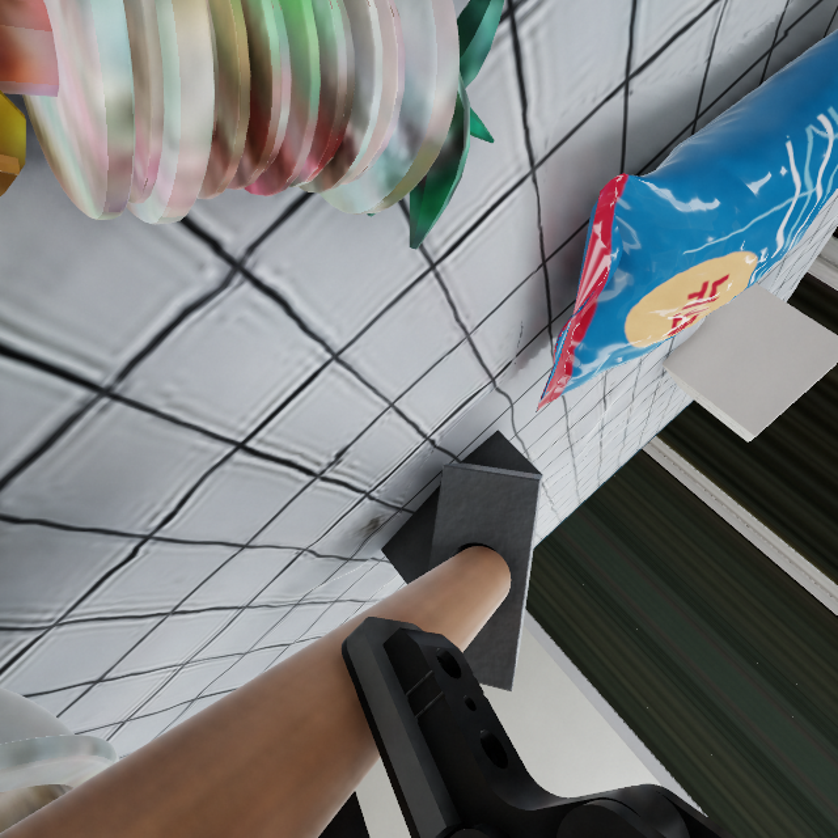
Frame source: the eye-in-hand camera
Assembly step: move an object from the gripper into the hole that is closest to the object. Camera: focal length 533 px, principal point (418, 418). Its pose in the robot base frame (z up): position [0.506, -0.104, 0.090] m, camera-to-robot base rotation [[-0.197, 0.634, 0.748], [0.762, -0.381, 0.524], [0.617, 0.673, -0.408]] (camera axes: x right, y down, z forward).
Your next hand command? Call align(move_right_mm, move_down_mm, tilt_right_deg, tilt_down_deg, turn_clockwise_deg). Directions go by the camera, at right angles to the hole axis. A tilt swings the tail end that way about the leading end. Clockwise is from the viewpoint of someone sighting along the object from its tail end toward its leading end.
align(-2.7, -0.1, 6, 0, 0)
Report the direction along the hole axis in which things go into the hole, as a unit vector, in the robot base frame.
[0.72, 0.67, -0.20]
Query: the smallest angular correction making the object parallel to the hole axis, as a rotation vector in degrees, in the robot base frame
[-3, 3, -4]
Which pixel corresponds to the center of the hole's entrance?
(476, 573)
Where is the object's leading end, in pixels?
(480, 576)
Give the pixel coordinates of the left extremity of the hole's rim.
(445, 572)
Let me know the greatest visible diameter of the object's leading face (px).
64 px
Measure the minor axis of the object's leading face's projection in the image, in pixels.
58 px
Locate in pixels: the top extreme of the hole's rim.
(475, 542)
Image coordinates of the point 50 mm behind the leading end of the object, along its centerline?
(446, 607)
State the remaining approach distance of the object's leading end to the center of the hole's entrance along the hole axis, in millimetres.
Can't tell exactly when looking along the axis: probably 0 to 16 mm. A side view would settle it.
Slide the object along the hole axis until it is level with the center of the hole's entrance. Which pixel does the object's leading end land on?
(482, 574)
